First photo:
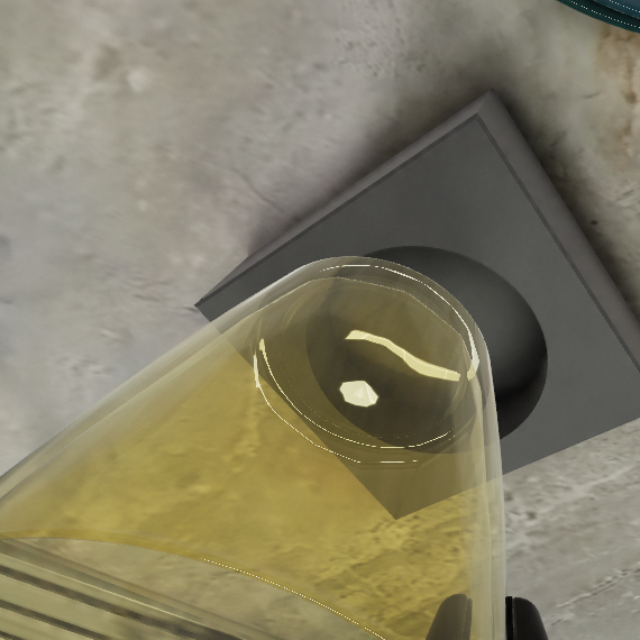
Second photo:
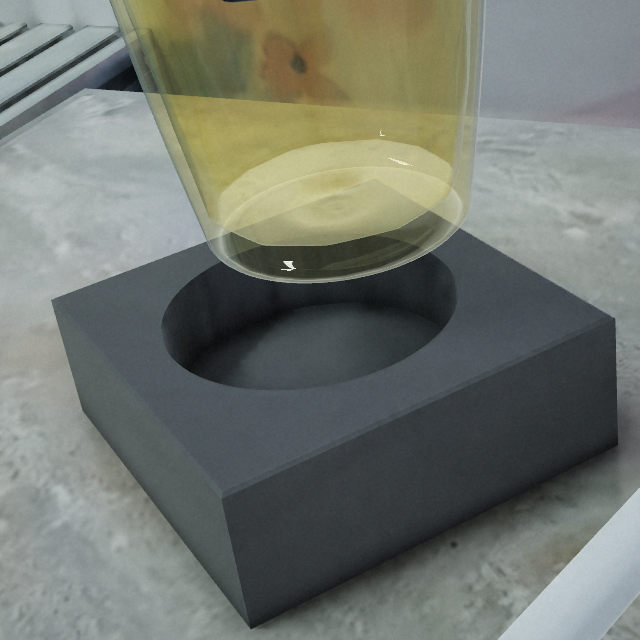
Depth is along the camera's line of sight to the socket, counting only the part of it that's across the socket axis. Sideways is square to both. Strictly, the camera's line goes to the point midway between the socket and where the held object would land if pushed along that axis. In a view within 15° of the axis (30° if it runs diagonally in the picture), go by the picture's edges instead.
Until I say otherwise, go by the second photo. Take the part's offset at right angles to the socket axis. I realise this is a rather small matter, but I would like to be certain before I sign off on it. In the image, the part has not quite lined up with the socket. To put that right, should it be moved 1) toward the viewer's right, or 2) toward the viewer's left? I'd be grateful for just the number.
2

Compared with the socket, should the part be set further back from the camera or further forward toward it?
Further forward

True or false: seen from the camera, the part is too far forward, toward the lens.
False

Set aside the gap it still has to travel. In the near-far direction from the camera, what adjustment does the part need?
Move it nearer the camera.
